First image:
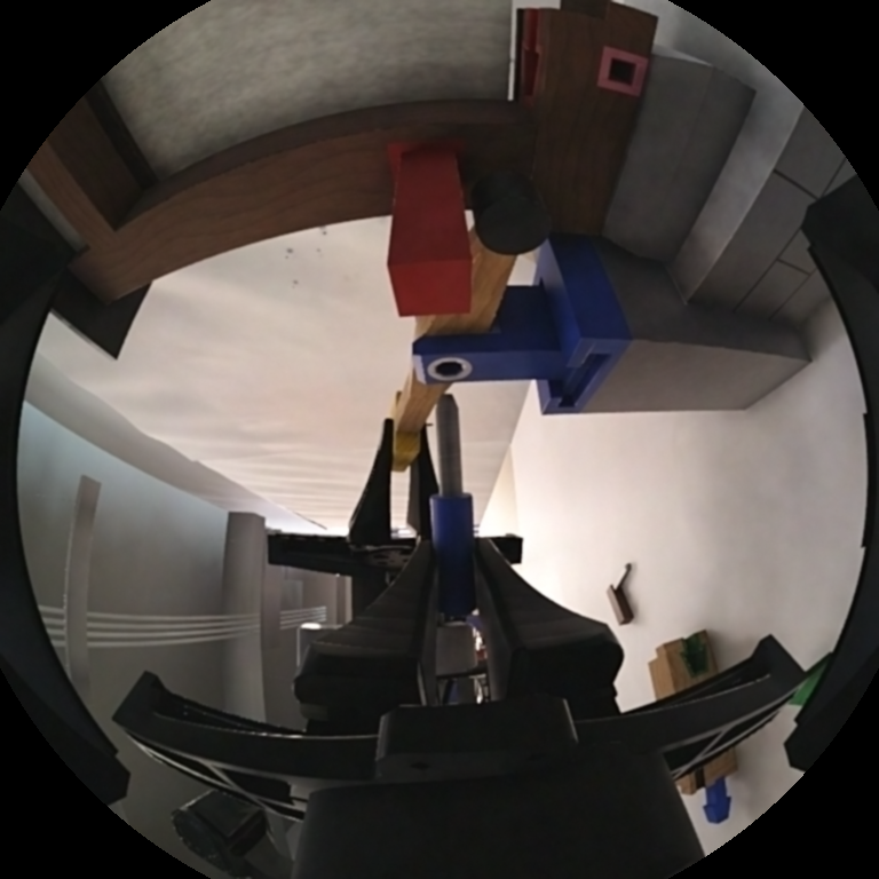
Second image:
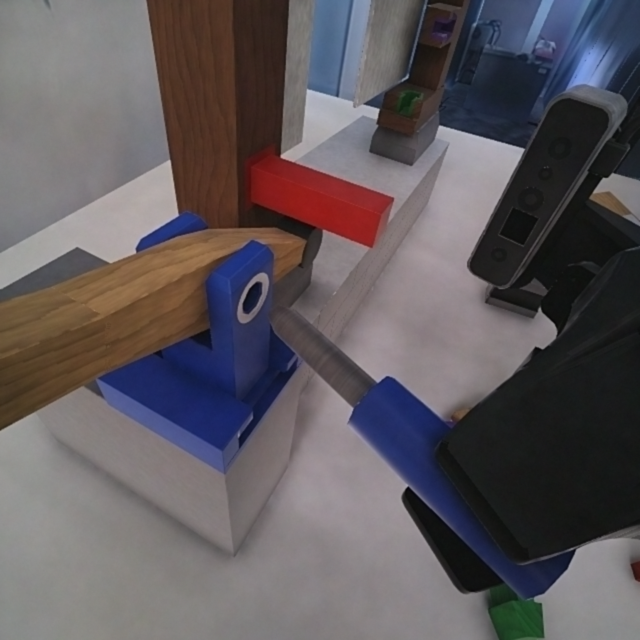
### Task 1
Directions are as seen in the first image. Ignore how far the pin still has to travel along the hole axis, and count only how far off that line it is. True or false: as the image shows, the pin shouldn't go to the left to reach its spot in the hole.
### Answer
True
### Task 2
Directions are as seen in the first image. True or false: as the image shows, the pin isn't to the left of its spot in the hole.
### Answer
False
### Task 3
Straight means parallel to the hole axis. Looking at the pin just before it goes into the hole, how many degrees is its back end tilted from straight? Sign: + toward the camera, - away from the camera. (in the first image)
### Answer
-19.4°
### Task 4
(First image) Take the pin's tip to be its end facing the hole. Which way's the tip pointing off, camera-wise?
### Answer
Toward the camera.
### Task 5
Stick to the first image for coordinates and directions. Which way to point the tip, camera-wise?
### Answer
Away from the camera.
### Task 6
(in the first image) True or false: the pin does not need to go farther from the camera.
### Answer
True
